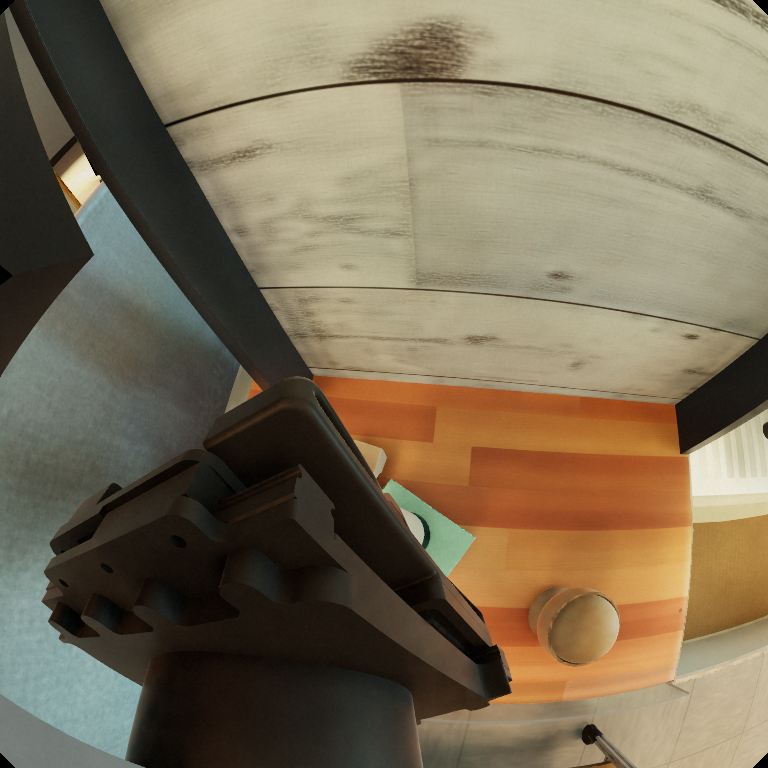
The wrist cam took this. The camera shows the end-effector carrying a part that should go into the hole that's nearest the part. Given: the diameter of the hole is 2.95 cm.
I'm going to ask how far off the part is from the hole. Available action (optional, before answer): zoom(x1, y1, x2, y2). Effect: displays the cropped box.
zoom(340, 490, 450, 600)
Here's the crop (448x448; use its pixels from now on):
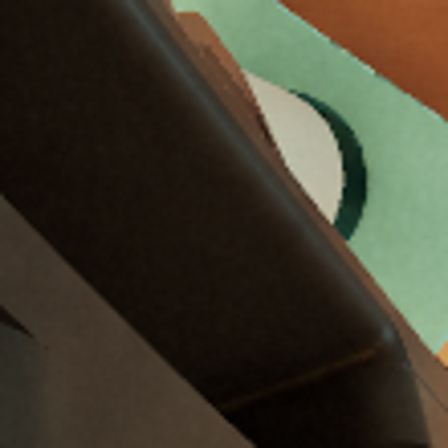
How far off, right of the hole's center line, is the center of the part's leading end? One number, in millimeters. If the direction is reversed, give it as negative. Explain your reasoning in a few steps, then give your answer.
Leading end at x=247, y=180, hole at x=270, y=183
Gap along the axis ≈ 8.0 mm
Pushed straight in, it lands at x=251, y=180
Its miss has a component of 18.7 px left
Scale that way ≈ 6.66 px/mm
Offset = 18.7 / 6.66 = 2.8 mm
So: -2.8
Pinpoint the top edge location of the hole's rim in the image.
x=269, y=87
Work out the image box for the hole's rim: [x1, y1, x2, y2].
[173, 88, 367, 278]
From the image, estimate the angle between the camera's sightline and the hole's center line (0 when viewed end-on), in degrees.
3°
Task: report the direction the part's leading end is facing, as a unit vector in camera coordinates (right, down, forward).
[0.35, 0.46, 0.82]
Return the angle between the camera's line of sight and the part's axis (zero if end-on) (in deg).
19°
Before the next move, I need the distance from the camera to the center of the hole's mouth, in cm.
23.0 cm
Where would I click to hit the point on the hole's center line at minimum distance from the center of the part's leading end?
x=267, y=183
